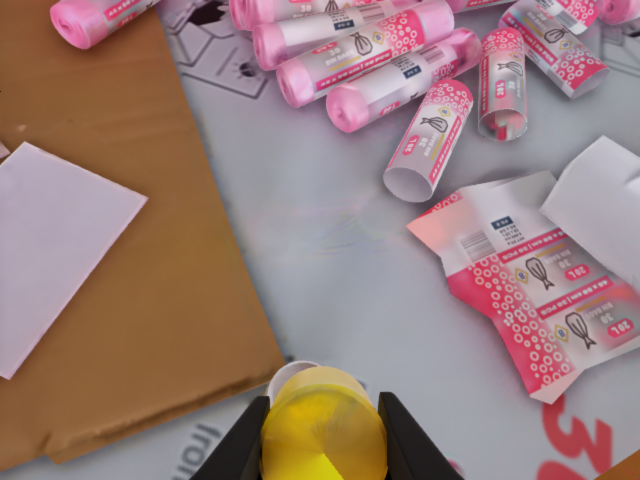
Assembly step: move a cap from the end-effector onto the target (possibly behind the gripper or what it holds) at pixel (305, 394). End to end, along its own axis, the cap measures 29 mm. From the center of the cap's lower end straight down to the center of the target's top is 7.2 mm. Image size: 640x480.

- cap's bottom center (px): [322, 418]
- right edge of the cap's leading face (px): [373, 420]
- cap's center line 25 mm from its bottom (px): [323, 447]
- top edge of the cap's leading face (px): [322, 366]
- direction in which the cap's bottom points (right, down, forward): [0.00, 0.14, 0.99]
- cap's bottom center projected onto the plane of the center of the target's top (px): [319, 422]
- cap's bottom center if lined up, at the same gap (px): [307, 389]
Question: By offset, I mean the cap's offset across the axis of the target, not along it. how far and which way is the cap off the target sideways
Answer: 3.8 mm right
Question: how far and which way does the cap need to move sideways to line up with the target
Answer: 3.8 mm left
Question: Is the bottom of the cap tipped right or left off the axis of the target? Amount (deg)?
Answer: right, 6°
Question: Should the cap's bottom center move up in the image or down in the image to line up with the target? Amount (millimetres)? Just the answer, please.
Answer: up, 7.1 mm
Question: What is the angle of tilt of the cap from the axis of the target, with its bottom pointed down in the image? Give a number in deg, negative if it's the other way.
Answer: -20
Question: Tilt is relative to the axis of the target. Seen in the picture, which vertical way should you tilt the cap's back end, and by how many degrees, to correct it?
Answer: Up, 20°
